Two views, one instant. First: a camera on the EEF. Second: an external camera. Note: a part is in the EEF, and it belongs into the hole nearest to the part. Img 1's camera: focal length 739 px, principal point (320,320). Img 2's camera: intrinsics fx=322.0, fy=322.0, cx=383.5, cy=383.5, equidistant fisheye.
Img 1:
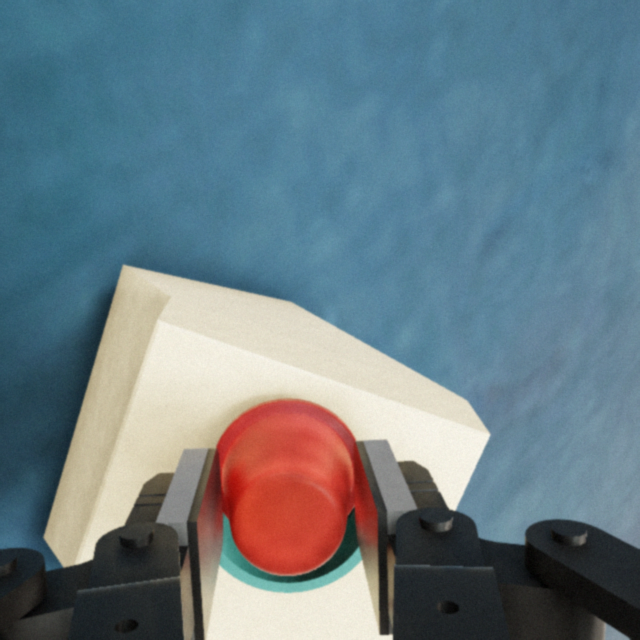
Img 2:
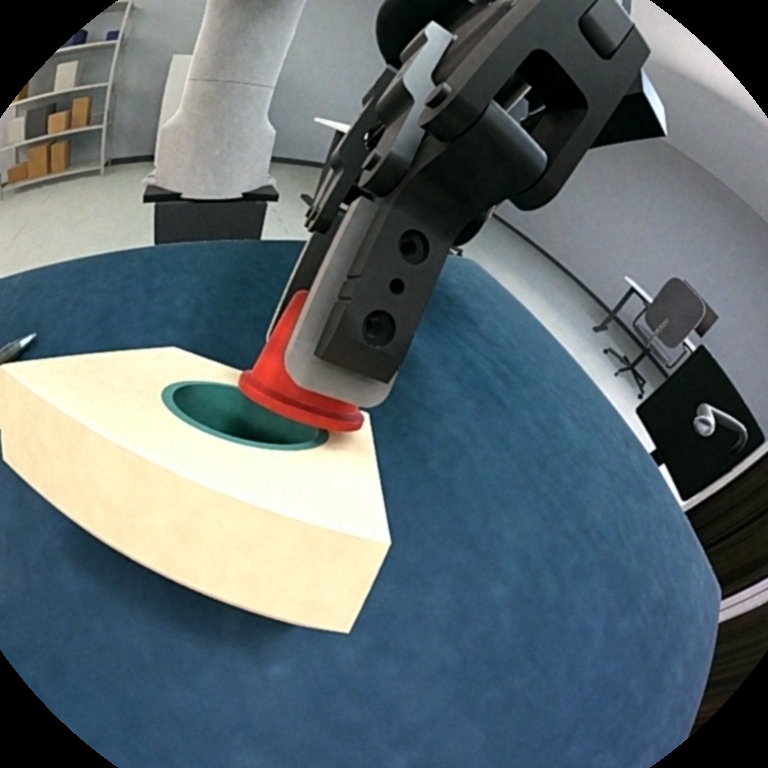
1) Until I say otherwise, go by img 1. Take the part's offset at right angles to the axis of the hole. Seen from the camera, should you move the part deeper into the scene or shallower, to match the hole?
Deeper

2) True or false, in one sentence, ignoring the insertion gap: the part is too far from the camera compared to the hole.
False, it is not too far from the camera.

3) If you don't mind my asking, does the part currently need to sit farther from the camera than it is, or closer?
farther

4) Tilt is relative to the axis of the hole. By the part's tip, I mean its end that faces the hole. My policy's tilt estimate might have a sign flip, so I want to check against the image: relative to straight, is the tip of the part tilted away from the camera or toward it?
The tip is tilted away from the camera.
